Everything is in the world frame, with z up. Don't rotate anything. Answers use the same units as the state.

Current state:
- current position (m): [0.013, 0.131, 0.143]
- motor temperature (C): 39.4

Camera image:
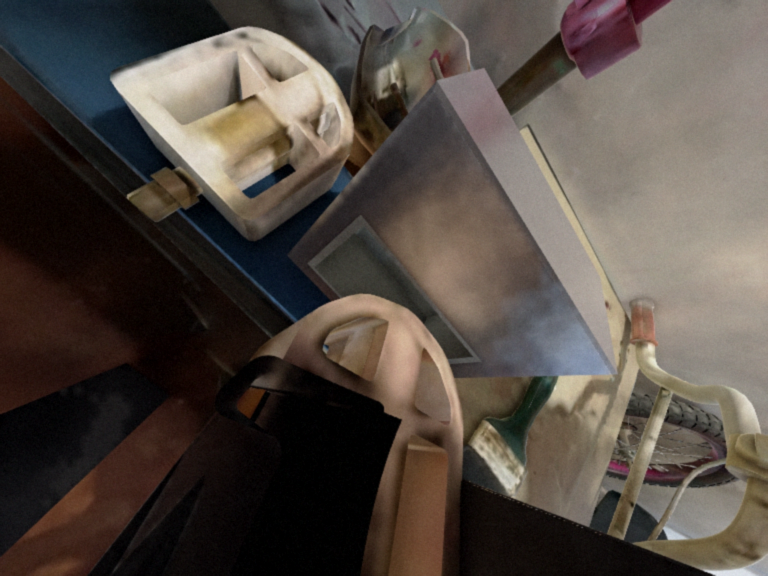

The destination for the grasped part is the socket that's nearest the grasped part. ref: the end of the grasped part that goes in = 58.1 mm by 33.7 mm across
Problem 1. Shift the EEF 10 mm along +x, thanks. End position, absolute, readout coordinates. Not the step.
[0.023, 0.131, 0.143]
